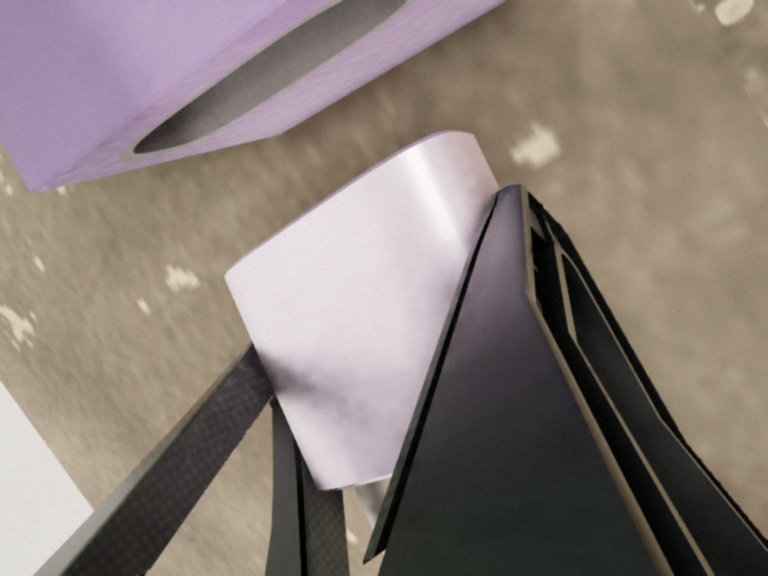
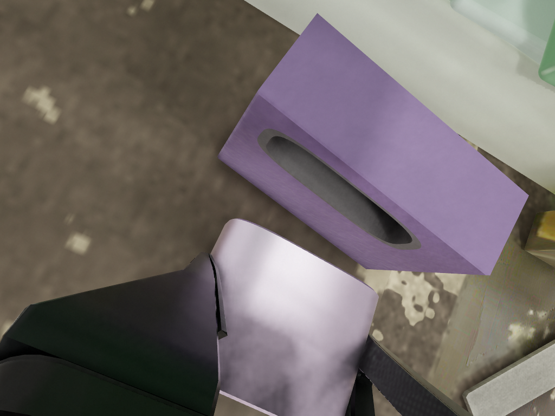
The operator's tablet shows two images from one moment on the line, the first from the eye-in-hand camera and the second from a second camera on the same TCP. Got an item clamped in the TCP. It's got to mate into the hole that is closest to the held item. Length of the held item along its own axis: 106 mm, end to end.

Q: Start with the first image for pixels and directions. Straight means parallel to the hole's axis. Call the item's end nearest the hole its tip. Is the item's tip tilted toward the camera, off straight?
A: No.

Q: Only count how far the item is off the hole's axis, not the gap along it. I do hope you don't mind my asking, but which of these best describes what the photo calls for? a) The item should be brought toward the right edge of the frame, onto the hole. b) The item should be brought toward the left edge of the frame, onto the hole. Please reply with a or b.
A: b

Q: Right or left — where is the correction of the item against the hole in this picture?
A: Left
